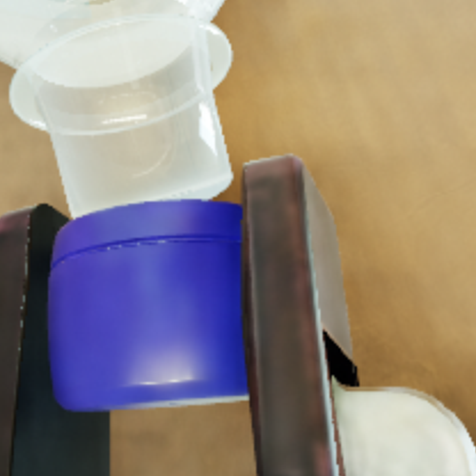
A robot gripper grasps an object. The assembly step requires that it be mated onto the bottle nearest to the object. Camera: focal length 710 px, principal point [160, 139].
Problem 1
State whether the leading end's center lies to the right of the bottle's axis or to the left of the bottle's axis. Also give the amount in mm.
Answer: Right, 0.2 mm
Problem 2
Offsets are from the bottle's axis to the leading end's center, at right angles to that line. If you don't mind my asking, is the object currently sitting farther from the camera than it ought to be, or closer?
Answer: closer
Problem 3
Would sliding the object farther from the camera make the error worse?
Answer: No
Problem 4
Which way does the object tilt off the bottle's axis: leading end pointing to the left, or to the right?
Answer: Right
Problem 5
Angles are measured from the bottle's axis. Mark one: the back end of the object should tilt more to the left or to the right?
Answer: right
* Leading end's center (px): [162, 229]
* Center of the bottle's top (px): [152, 197]
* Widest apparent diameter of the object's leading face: 216 px
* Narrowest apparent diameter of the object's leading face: 55 px
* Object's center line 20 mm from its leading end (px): [173, 388]
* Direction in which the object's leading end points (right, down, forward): [-0.07, -0.93, 0.37]
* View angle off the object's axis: 75 deg
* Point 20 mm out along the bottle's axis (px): [189, 342]
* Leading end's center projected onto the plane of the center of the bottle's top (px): [153, 193]
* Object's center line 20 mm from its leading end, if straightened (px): [201, 383]
